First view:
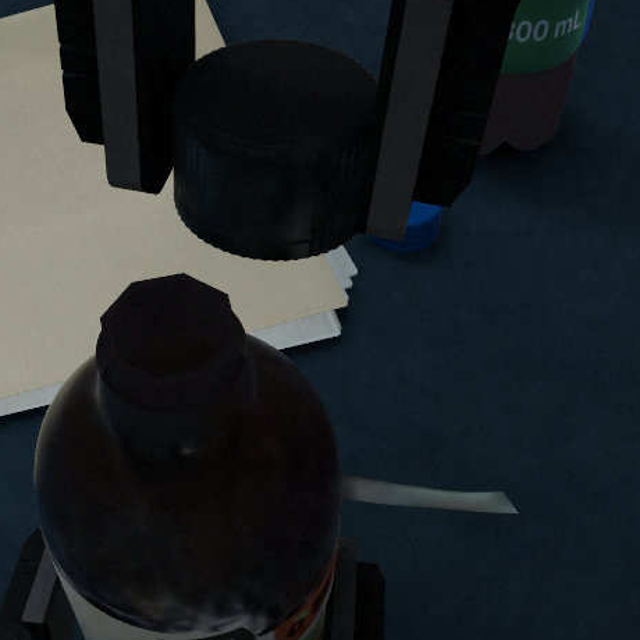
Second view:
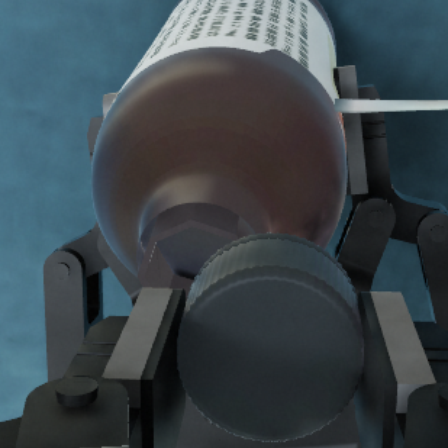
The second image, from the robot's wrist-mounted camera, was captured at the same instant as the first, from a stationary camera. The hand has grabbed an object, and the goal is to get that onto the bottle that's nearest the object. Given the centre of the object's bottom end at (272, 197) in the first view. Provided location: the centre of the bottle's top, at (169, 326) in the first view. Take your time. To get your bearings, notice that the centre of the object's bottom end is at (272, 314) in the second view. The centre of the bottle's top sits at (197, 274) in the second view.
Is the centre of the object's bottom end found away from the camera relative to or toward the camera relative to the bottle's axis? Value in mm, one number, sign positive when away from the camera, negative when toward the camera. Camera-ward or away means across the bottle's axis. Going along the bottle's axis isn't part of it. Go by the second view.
-9.6

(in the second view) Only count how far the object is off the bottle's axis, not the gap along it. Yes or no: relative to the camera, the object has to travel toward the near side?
No

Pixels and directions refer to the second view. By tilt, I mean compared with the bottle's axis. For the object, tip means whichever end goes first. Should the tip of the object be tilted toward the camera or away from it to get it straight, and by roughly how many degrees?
Toward the camera, 9°

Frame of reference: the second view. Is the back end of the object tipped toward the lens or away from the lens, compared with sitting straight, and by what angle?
Toward the lens, 9°
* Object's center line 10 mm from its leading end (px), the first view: (275, 142)
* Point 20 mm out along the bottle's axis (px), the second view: (185, 325)
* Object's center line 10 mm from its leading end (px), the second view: (271, 336)
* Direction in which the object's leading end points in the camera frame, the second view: [0.01, -0.24, 0.97]
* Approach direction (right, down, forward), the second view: [0.03, -0.39, 0.92]
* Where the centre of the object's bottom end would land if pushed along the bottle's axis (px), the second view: (277, 243)
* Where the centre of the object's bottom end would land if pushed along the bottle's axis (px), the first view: (271, 310)

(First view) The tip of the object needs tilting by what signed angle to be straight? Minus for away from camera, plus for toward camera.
-9°

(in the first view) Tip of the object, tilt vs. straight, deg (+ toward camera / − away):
9°
